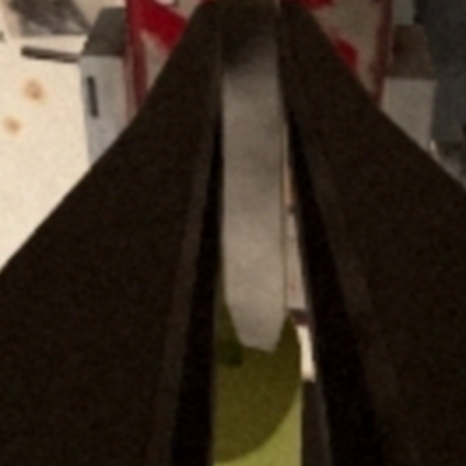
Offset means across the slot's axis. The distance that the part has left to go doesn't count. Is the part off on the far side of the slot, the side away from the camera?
No
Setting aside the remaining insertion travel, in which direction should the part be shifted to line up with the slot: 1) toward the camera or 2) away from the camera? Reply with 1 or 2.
2
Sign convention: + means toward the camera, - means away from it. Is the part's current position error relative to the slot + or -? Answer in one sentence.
The error is +.
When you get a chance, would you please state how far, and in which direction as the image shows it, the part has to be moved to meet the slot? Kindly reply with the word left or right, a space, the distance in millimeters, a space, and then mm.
left 9 mm
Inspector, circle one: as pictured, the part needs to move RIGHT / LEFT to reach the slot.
Left
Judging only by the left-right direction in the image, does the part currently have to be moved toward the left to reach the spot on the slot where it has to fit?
Yes
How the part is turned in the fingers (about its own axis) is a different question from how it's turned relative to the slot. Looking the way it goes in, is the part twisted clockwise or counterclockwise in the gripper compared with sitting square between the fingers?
It's twisted clockwise in the gripper.
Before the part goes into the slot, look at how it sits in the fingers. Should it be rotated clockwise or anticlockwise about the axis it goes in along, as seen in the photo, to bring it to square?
It should be rotated anticlockwise.
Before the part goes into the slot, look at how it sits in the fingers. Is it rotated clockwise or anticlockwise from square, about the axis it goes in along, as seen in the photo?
It's rotated clockwise from square.
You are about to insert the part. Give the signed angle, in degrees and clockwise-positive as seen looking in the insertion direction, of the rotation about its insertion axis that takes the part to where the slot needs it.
-9°
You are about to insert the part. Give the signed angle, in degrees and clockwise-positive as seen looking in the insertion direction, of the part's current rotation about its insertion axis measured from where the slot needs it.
+9°
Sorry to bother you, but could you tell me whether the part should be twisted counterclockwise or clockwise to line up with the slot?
Counterclockwise
